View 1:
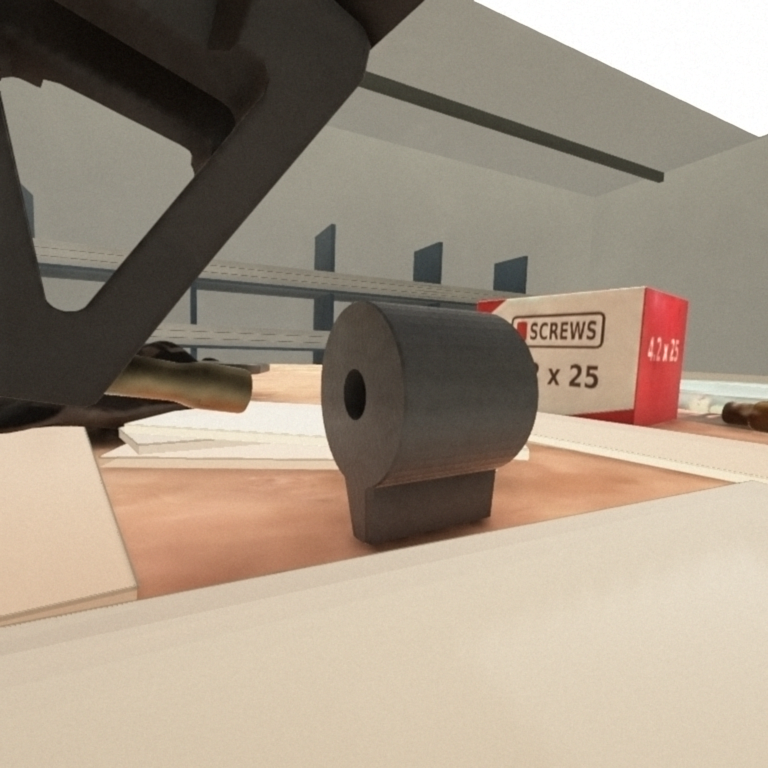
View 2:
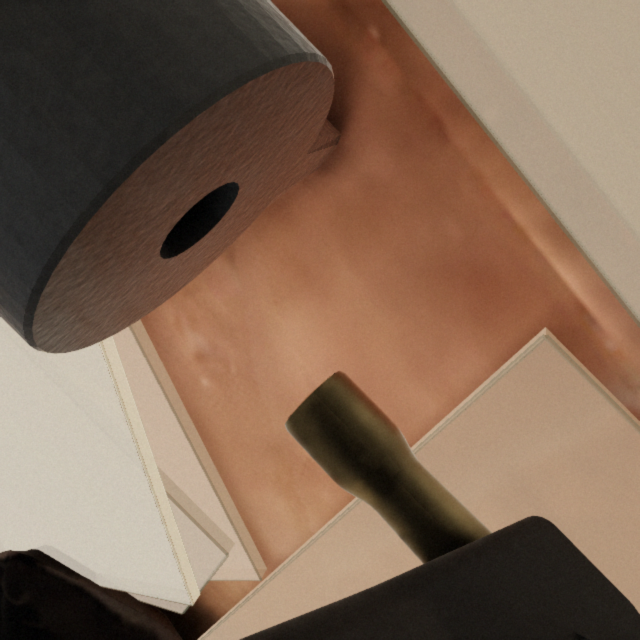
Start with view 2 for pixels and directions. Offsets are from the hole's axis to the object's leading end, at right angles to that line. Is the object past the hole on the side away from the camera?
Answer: Yes

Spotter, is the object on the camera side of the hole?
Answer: No

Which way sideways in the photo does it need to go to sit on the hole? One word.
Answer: right

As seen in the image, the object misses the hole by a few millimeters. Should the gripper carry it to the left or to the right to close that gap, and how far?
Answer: To the right, 5 mm

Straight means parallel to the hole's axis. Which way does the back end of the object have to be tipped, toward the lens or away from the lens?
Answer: Away from the lens
